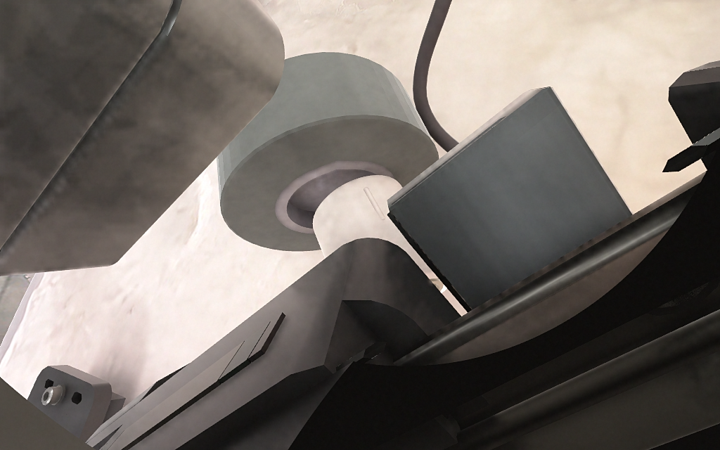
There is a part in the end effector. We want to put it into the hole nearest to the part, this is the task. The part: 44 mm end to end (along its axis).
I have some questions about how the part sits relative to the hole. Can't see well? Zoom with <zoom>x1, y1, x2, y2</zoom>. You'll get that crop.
<zoom>240, 70, 450, 280</zoom>
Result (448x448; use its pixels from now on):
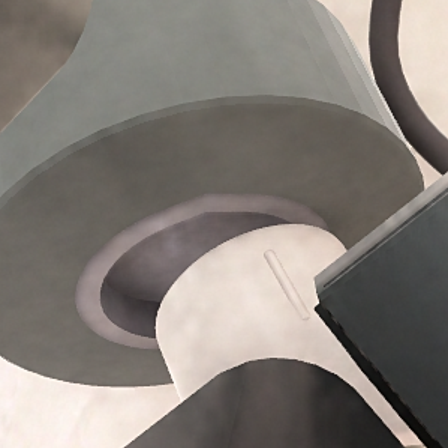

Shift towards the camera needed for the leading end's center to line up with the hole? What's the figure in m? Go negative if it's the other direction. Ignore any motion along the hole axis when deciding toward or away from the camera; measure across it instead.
0.0018

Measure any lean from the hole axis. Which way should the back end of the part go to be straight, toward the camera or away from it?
Away from the camera, by 5.8°.

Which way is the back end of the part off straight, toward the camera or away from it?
Toward the camera, by 5.8°.

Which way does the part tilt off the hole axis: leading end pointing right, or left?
left

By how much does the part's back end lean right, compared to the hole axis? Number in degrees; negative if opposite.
7.8

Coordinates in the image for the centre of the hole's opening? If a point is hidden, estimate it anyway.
[209, 283]

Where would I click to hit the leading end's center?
[253, 300]

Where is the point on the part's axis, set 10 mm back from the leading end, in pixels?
[273, 338]

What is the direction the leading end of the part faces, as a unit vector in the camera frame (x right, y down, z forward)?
[-0.39, -0.76, 0.53]

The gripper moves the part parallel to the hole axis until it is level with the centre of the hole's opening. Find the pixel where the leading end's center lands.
[245, 277]

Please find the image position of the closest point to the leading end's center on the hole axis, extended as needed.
[215, 307]
